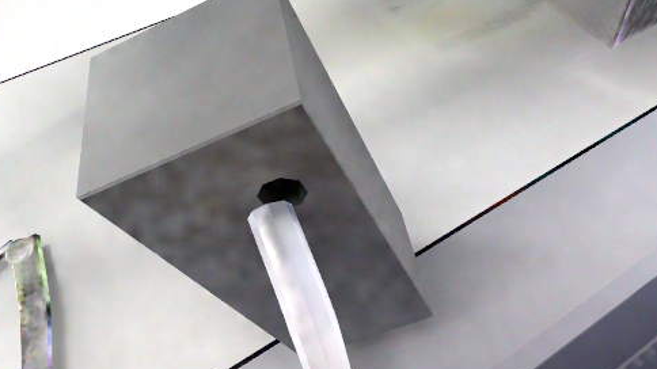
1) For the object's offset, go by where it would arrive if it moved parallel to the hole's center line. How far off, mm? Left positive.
3 mm

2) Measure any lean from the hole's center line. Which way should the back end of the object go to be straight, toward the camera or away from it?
Toward the camera, by 17°.

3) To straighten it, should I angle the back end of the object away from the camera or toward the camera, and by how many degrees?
Toward the camera, 17 degrees

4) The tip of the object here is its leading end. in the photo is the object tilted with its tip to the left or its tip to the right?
left

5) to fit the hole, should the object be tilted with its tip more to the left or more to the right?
right
